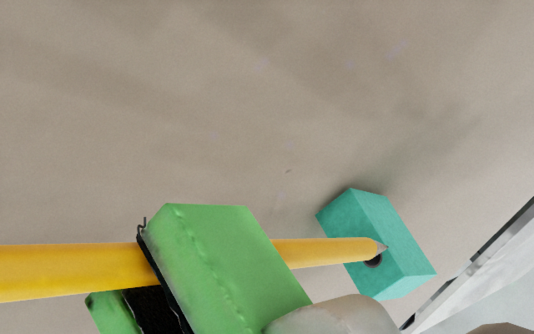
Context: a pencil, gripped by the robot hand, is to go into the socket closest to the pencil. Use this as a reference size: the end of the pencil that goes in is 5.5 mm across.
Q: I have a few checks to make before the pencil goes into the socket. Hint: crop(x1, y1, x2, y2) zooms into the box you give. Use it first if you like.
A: crop(320, 200, 420, 300)
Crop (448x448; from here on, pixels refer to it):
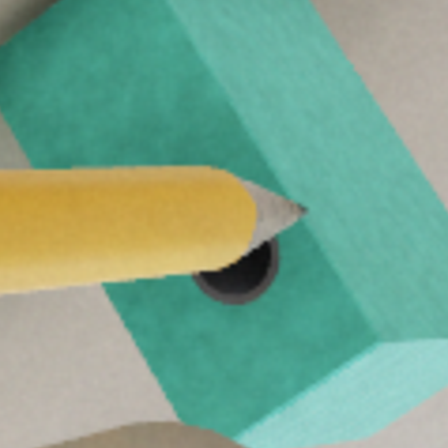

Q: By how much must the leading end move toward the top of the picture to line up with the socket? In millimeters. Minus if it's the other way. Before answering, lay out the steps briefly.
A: Leading end at (304, 211), socket at (232, 254)
Gap along the axis ≈ 0.8 mm
Pushed straight in, it lands at (309, 211)
Its miss has a component of 45.3 px toward the top of the picture
Scale that way ≈ 13.03 px/mm
Offset = 45.3 / 13.03 = 3.5 mm
Final answer: -3.5

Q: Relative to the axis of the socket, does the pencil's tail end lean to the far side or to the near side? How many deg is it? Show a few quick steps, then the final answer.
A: Leading end at (304, 211)
30 mm back along its center line: (152, 221)
If it were straight, that would be at (134, 202)
The difference has a component of 18.2 px to the near side
At about 13.65 px/mm, that's 18.2 / 13.65 = 1.3 mm
Its tail end leans asin(1.3 / 30) = 2° that way, so its leading end points to the far side
Final answer: 2 deg to the near side

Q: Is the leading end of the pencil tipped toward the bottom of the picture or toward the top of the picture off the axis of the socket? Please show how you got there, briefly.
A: Leading end at (304, 211)
30 mm back along its center line: (152, 221)
If it were straight, that would be at (134, 202)
The difference has a component of 18.2 px toward the bottom of the picture
At about 15.08 px/mm, that's 18.2 / 15.08 = 1.2 mm
Its tail end leans asin(1.2 / 30) = 2° that way, so its leading end points toward the top of the picture
Final answer: up

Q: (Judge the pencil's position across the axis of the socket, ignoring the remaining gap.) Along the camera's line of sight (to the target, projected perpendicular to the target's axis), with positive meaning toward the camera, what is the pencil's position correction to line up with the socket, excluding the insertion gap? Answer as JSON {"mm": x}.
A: {"mm": -6.3}

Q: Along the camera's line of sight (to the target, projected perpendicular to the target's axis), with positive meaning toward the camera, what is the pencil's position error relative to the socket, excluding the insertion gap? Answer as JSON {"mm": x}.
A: {"mm": 6.3}

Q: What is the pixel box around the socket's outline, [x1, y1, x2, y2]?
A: [195, 213, 270, 295]

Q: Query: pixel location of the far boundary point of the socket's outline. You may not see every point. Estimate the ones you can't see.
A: (195, 253)

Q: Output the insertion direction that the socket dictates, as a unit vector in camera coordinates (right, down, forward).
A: [0.56, 0.13, 0.82]

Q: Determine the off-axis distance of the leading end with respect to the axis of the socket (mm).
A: 7.2
